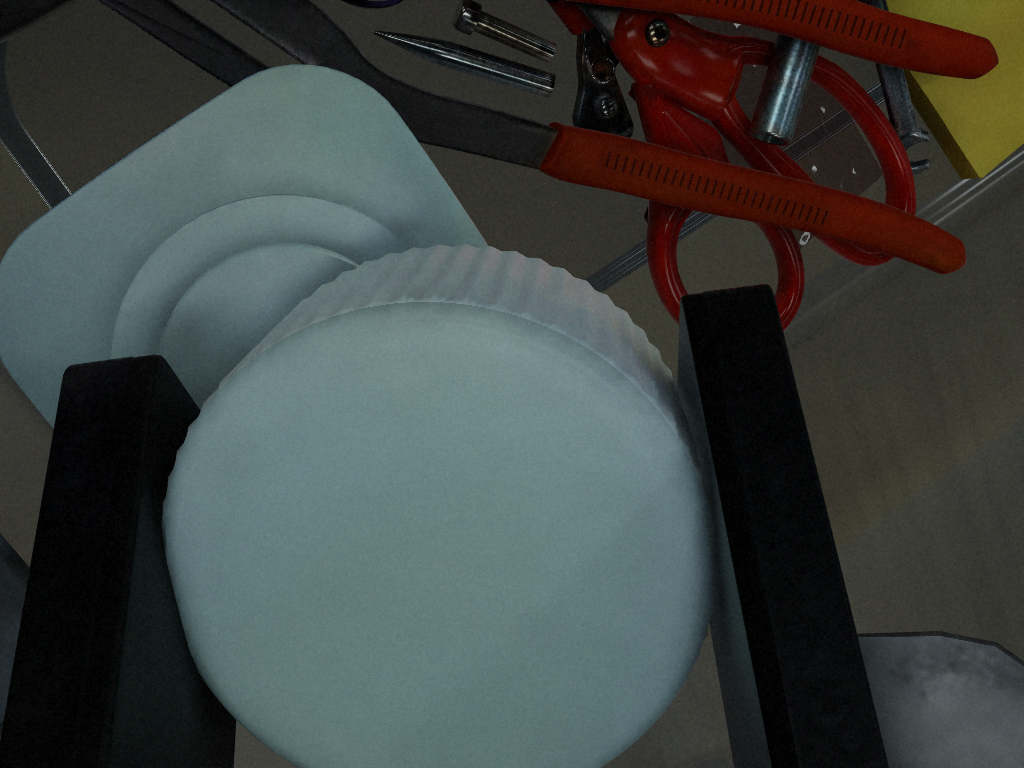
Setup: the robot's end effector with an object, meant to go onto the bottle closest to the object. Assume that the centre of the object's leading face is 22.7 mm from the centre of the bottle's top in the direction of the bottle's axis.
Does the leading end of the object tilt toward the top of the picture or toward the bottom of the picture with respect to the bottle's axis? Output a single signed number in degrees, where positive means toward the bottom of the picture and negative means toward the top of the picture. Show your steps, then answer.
Leading end at [462, 472]
20 mm back along its center line: [434, 576]
If it were straight, that would be at [516, 549]
The difference has a component of 24.7 px toward the bottom of the picture
At about 13.4 px/mm, that's 24.7 / 13.4 = 1.8 mm
Its tail end leans asin(1.8 / 20) = 5° that way, so its leading end points toward the top of the picture
Answer: -5
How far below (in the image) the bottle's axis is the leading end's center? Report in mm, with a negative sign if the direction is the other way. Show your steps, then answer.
Leading end at [462, 472], bottle at [293, 385]
Gap along the axis ≈ 22.7 mm
Pushed straight on, it lands at [421, 414]
Its miss has a component of 36.2 px toward the bottom of the picture
Scale that way ≈ 9.2 px/mm
Offset = 36.2 / 9.2 = 3.9 mm
Answer: +3.9
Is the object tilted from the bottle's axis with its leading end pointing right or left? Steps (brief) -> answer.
Leading end at [462, 472]
20 mm back along its center line: [434, 576]
If it were straight, that would be at [516, 549]
The difference has a component of 80.3 px left
At about 13.92 px/mm, that's 80.3 / 13.92 = 5.8 mm
Its tail end leans asin(5.8 / 20) = 17° that way, so its leading end points right
Answer: Right
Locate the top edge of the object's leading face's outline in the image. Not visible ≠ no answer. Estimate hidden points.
[457, 242]
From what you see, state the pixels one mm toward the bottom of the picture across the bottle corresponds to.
9.4
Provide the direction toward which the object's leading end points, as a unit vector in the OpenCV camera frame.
[0.05, -0.29, 0.96]
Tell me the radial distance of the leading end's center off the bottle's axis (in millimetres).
13.9
